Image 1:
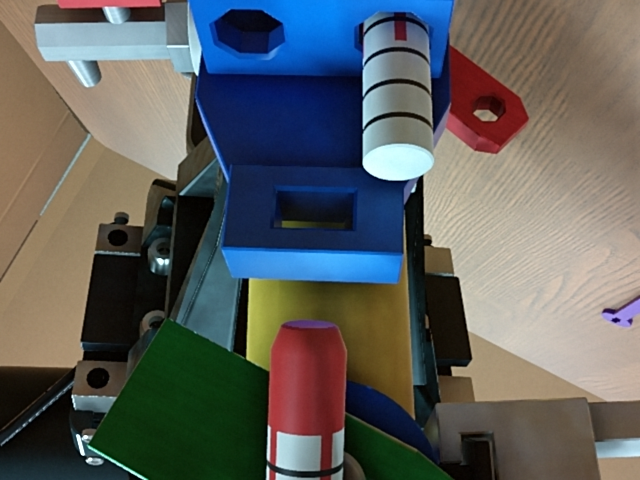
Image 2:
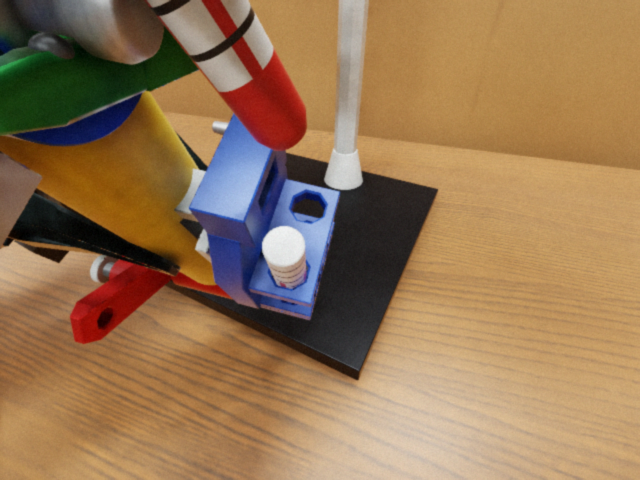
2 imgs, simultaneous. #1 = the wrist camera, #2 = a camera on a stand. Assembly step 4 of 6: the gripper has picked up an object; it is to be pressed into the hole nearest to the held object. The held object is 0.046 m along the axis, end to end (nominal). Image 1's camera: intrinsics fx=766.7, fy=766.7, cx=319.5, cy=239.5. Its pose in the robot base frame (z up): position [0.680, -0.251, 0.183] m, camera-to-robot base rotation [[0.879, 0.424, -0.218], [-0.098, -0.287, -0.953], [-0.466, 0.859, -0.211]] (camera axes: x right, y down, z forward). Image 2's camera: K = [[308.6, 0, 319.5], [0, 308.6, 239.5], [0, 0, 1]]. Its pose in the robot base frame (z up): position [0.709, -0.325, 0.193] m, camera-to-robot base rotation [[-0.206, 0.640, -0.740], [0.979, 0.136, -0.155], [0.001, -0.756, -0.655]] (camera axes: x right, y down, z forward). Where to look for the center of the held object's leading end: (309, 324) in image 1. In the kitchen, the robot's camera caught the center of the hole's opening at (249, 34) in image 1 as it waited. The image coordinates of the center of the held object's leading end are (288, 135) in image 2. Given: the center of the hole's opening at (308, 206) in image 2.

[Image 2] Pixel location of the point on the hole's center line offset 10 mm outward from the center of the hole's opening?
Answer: (308, 188)
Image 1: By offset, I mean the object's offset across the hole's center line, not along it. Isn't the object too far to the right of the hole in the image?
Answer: Yes
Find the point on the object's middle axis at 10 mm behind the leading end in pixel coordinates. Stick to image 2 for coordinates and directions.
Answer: (251, 79)
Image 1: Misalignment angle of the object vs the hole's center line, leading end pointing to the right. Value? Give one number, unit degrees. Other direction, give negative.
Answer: -1.9
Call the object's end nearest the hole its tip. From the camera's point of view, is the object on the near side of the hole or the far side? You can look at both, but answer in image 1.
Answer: The near side.
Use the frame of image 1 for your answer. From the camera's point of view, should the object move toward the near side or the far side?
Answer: Toward the far side.
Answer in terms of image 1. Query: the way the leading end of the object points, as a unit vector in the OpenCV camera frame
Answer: [0.03, -1.00, -0.04]
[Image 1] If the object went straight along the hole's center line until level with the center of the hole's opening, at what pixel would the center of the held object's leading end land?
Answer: (321, 36)
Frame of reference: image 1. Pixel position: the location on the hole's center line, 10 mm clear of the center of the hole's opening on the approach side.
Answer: (244, 95)
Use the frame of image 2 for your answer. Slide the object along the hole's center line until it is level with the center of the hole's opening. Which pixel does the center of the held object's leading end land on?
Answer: (298, 236)
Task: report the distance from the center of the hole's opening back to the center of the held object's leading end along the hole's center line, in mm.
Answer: 41.8
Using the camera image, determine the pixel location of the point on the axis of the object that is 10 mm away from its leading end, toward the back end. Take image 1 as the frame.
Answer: (306, 408)
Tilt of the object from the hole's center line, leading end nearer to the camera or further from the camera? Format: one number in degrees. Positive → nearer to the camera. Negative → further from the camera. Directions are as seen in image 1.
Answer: 26.0
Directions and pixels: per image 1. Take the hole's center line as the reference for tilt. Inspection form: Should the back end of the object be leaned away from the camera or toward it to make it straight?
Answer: The back end should be leaned 26.0° toward the camera.
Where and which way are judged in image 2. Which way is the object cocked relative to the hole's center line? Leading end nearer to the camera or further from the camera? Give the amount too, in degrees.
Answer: 9.7° nearer
